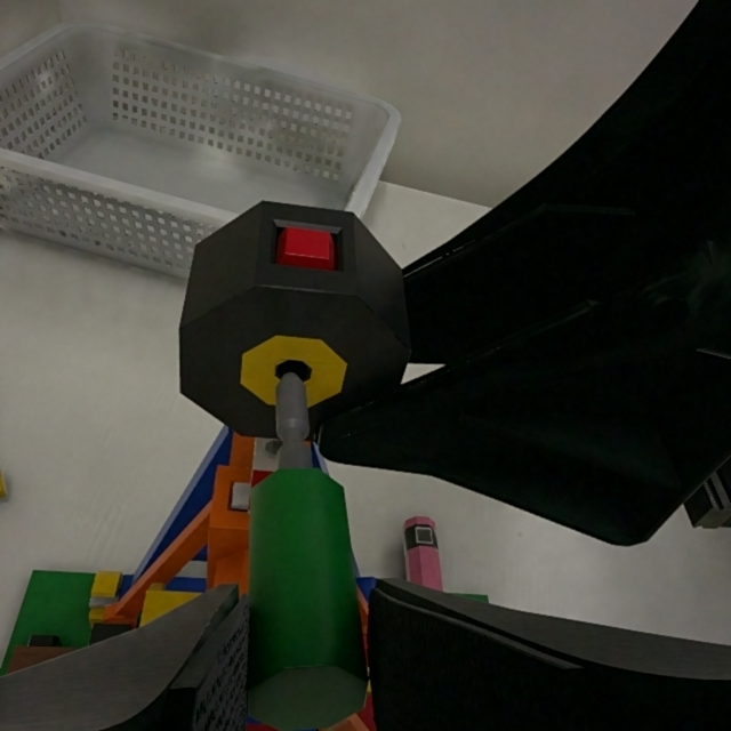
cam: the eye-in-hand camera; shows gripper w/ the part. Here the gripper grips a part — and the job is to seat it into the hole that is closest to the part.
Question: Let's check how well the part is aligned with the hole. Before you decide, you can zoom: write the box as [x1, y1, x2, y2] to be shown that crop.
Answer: [150, 270, 440, 560]
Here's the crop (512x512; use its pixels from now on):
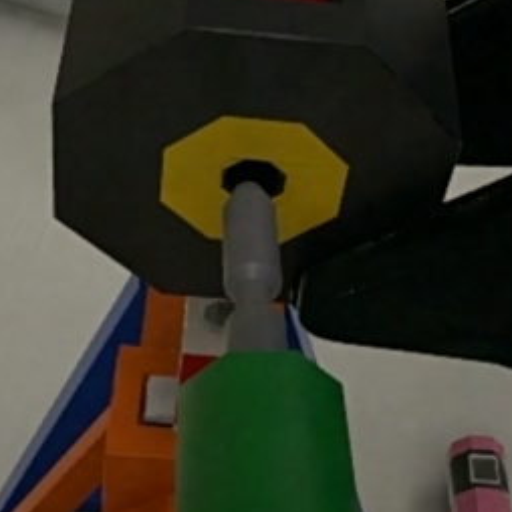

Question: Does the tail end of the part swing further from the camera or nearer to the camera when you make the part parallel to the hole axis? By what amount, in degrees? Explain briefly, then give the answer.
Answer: If it were straight, the part would be seen about 48° from end-on
It's seen about 37° from end-on
Its tail end leans 48 - 37 = 11° nearer to the camera, so its leading end points further from the camera
Final answer: Further, 11°

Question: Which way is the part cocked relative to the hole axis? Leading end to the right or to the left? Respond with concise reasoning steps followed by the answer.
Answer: Leading end at (248, 190)
30 mm back along its center line: (258, 381)
If it were straight, that would be at (240, 419)
The difference has a component of 16.5 px to the right
At about 10.44 px/mm, that's 16.5 / 10.44 = 1.6 mm
Its tail end leans asin(1.6 / 30) = 3° that way, so its leading end points to the left
Final answer: Left

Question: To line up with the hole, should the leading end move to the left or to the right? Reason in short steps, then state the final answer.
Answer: Leading end at (248, 190), hole at (253, 183)
Gap along the axis ≈ 7.2 mm
Pushed straight in, it lands at (249, 145)
Its miss has a component of 5.4 px to the left
Scale that way ≈ 8.36 px/mm
Offset = 5.4 / 8.36 = 0.6 mm
Final answer: Right

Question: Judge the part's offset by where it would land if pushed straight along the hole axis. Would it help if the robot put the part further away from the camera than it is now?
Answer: Yes

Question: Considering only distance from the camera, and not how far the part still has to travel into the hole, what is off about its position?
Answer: It is too close to the camera
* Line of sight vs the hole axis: 48°
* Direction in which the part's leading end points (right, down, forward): [-0.12, -0.59, 0.80]
